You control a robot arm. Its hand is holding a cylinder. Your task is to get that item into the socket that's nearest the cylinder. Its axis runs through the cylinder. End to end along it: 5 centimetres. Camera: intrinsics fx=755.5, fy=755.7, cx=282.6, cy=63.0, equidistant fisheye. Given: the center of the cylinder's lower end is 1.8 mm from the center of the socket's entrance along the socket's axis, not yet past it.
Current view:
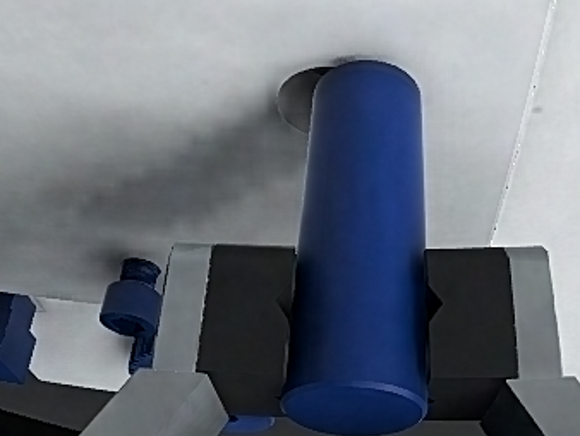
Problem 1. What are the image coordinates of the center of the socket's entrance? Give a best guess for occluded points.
(330, 105)
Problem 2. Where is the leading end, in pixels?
(367, 98)
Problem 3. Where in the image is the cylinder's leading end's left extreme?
(313, 95)
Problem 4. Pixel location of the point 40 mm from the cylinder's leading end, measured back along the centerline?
(357, 337)
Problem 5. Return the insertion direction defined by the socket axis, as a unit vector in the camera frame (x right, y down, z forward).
[0.10, -0.71, 0.69]
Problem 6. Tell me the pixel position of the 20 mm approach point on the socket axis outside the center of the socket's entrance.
(322, 212)
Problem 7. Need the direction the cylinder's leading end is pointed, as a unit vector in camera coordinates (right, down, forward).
[0.10, -0.67, 0.74]
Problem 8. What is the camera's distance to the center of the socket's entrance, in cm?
11.8 cm
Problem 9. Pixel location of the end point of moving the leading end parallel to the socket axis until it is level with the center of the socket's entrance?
(367, 89)
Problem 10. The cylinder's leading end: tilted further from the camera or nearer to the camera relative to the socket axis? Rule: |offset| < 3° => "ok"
further
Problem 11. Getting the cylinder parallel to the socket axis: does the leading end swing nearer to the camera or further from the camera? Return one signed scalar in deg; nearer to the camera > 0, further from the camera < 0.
4
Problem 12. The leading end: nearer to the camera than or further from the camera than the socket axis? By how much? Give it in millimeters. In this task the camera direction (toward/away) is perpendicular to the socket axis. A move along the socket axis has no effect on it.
nearer, 4 mm
